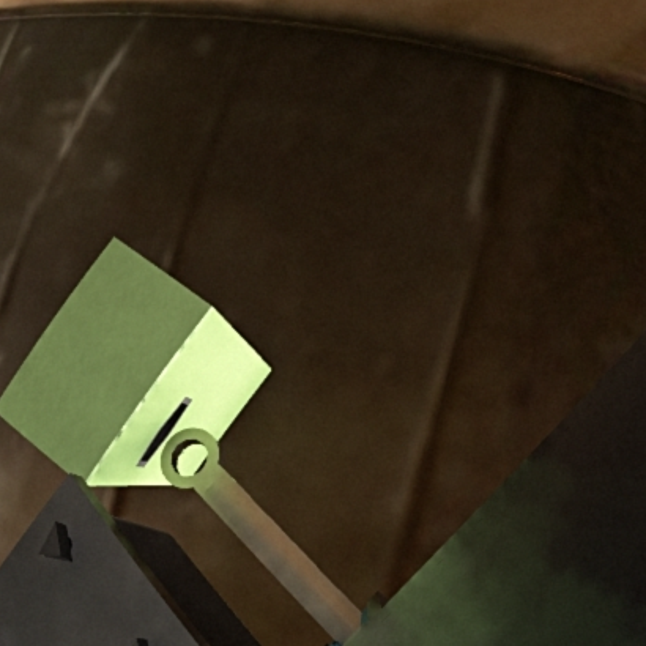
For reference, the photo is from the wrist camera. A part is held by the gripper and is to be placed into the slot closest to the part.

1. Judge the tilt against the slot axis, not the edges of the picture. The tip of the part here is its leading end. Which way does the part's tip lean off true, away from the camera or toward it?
Away

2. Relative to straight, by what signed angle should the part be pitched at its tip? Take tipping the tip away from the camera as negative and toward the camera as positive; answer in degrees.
+15°

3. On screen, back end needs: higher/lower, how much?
Higher, 8°
